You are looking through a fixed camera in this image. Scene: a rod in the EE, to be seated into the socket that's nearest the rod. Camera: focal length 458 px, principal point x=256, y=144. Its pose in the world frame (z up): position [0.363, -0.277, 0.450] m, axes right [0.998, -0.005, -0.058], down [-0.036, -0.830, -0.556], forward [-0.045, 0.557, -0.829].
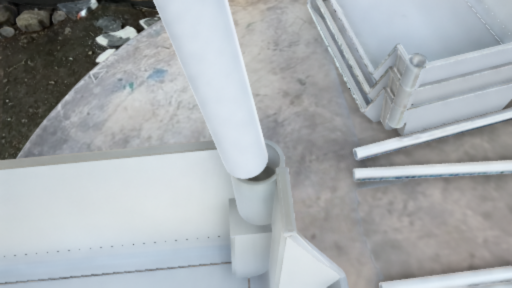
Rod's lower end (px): x=246, y=159
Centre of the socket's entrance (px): x=256, y=160
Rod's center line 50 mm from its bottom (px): x=208, y=49
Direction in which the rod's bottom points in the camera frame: [0.15, 0.53, 0.83]
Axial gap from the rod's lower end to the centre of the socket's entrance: 2 mm
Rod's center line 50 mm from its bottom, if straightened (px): x=229, y=44
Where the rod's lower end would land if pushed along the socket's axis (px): x=246, y=162

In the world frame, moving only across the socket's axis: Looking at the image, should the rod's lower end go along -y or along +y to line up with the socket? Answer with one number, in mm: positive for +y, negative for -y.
1

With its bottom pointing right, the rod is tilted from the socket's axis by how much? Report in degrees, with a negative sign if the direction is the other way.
6

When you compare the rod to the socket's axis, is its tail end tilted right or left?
Left

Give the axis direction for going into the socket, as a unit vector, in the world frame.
[0.00, 0.00, -1.00]

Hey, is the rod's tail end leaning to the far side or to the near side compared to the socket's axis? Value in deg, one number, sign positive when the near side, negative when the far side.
1

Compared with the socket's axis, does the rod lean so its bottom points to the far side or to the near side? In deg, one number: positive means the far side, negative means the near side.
1
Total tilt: 6°
